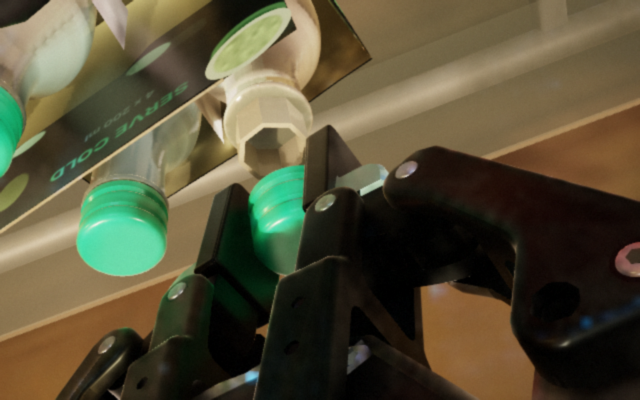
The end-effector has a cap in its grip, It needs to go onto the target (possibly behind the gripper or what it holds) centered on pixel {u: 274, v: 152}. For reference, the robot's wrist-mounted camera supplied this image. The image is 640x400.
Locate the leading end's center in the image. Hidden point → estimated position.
(295, 200)
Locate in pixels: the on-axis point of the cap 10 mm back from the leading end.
(301, 227)
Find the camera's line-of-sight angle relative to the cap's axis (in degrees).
46
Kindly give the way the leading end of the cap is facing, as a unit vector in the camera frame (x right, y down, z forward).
[-0.17, -0.70, 0.69]
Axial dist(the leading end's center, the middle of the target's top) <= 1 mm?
No
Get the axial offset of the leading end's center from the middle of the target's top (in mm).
14.0
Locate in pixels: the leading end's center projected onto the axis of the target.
(280, 183)
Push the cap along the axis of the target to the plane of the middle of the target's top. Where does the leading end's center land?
(288, 168)
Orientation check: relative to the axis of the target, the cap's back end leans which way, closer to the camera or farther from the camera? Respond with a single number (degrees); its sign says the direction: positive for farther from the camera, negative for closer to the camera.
+5
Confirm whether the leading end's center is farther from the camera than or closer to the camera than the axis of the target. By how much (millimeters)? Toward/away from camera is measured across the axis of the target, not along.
6.5 mm farther
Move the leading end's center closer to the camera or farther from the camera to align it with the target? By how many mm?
6.5 mm closer
